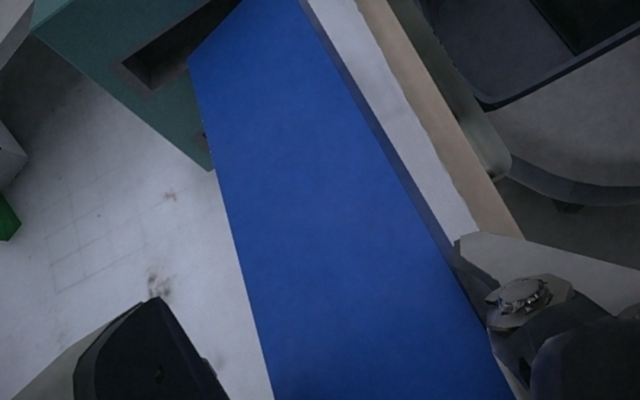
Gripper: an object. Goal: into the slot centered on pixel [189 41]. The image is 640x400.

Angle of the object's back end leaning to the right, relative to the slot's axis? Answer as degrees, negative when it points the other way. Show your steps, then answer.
Leading end at (242, 25)
50 mm back along its center line: (277, 109)
If it were straight, that would be at (268, 109)
The difference has a component of 8.3 px to the right
At about 3.13 px/mm, that's 8.3 / 3.13 = 2.7 mm
Its back end leans asin(2.7 / 50) = 3° that way, so its leading end points to the left
Answer: +3
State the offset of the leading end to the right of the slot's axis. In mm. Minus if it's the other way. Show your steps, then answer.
Leading end at (242, 25), slot at (189, 41)
Gap along the axis ≈ 1.9 mm
Pushed straight in, it lands at (241, 22)
Its miss has a component of 55.0 px to the right
Scale that way ≈ 2.62 px/mm
Offset = 55.0 / 2.62 = 21.0 mm
Answer: +21.0
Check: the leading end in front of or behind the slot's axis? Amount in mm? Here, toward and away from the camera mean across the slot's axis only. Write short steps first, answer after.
Leading end at (242, 25), slot at (189, 41)
Gap along the axis ≈ 1.9 mm
Pushed straight in, it lands at (241, 22)
Its miss has a component of 9.6 px toward the viewer
Scale that way ≈ 2.4 px/mm
Offset = 9.6 / 2.4 = 4.0 mm
Answer: In front, 4.0 mm
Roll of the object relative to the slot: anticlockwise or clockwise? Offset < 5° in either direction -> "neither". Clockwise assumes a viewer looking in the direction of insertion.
Anticlockwise
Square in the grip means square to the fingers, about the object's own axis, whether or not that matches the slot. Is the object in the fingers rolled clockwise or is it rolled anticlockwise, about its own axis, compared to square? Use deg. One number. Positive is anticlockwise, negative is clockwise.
+14
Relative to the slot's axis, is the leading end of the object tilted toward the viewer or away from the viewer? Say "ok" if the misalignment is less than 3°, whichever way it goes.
ok
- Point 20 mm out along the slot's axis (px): (195, 72)
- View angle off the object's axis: 33°
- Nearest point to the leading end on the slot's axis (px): (190, 44)
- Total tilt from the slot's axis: 3°
